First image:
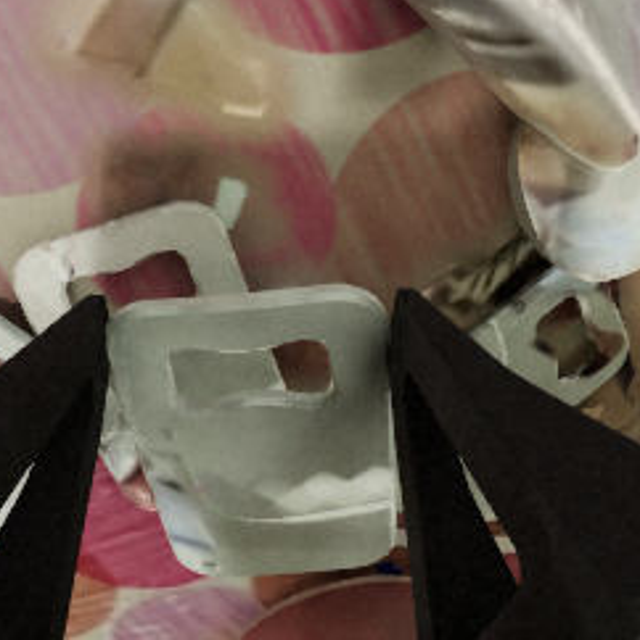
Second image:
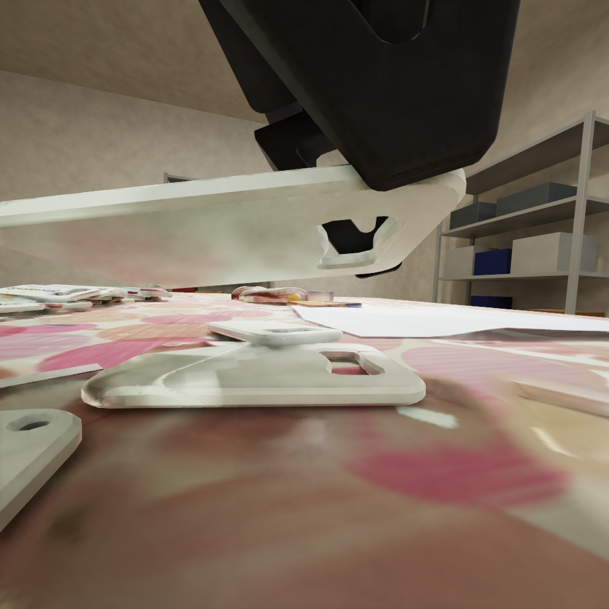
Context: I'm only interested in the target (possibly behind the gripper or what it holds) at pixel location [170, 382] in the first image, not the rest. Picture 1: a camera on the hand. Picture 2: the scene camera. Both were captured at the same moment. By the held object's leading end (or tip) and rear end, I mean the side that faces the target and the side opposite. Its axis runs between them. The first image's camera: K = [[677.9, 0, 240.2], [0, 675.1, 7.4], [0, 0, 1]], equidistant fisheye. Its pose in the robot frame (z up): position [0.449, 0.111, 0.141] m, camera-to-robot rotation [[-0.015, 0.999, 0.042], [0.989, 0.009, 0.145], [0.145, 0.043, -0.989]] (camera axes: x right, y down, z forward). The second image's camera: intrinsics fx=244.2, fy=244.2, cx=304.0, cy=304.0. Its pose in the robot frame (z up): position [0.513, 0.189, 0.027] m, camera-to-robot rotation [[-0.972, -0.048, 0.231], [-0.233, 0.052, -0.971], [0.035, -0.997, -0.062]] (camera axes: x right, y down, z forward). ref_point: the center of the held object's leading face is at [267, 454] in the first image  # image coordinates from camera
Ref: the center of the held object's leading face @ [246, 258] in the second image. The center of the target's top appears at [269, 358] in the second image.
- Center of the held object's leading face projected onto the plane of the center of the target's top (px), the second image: [244, 376]
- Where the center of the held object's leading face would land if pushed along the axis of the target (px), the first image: [244, 377]
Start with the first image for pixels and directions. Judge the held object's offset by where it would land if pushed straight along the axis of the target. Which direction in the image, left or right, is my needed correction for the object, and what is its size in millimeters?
Left, 17.2 mm
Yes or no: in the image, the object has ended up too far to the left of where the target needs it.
No
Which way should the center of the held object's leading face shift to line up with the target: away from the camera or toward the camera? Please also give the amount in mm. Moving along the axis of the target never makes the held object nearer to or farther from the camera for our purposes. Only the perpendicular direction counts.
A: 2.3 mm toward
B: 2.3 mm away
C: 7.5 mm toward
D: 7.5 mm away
A
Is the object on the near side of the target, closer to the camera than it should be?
No
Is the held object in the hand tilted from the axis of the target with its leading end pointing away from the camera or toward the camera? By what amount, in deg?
Toward, 6.6°
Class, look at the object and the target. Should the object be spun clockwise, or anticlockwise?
anticlockwise
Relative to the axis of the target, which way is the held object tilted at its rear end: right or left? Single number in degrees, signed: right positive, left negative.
-11.6
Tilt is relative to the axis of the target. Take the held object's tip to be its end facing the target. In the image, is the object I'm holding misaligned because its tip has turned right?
Yes
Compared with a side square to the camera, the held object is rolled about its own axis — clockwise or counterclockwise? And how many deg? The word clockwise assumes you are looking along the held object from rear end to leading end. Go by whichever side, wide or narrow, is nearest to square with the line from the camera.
Counterclockwise, 7.2°
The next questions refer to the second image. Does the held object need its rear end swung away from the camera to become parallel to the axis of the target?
No
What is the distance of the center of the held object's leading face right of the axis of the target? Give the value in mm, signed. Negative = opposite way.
-6.7
